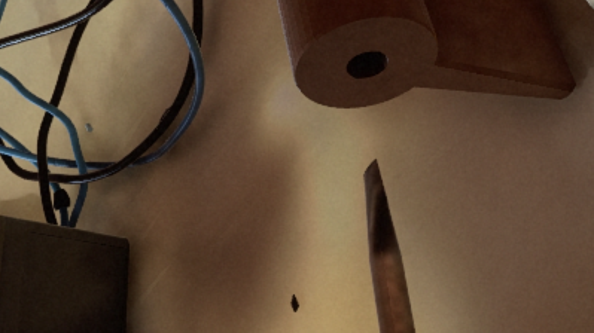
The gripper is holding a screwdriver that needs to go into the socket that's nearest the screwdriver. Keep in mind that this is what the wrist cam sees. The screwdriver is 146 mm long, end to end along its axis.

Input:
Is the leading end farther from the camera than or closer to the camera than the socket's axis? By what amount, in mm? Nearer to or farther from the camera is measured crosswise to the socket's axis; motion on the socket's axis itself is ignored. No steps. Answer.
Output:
Closer, 6.1 mm
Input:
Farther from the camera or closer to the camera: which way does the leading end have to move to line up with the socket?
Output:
Farther
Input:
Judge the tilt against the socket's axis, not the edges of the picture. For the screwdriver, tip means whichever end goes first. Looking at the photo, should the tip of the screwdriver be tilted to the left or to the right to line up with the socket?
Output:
To the left.
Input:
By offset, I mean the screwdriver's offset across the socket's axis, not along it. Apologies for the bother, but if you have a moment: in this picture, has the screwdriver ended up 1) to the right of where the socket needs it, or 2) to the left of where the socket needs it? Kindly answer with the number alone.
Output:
2
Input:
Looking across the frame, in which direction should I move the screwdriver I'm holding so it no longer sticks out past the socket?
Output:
To the right.
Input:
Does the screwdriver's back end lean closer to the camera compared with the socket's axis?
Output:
Yes
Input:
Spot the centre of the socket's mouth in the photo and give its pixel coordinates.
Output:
(367,65)
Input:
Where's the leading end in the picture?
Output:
(370,166)
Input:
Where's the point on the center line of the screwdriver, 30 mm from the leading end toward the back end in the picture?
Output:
(395,320)
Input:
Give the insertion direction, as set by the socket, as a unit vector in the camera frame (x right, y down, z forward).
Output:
[-0.24, -0.75, 0.62]
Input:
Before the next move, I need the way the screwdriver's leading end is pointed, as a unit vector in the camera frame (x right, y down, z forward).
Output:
[-0.15, -0.57, 0.81]
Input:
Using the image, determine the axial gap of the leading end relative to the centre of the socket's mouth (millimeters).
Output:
24.1 mm
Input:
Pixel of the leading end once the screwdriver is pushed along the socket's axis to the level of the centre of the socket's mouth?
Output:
(340,51)
